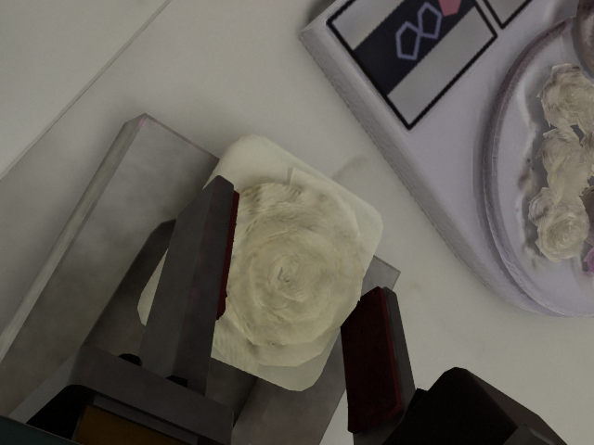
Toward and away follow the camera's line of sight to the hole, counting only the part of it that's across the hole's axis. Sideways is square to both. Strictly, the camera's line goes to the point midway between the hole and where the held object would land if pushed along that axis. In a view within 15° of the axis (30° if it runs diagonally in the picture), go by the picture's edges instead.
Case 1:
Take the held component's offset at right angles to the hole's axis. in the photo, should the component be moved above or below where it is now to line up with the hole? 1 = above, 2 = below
2
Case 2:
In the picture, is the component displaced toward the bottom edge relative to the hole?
No
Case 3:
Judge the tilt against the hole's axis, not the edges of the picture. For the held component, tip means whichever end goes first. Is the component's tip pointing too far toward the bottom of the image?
Yes
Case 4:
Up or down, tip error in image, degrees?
Down 3°
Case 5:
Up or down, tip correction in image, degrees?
Up 3°
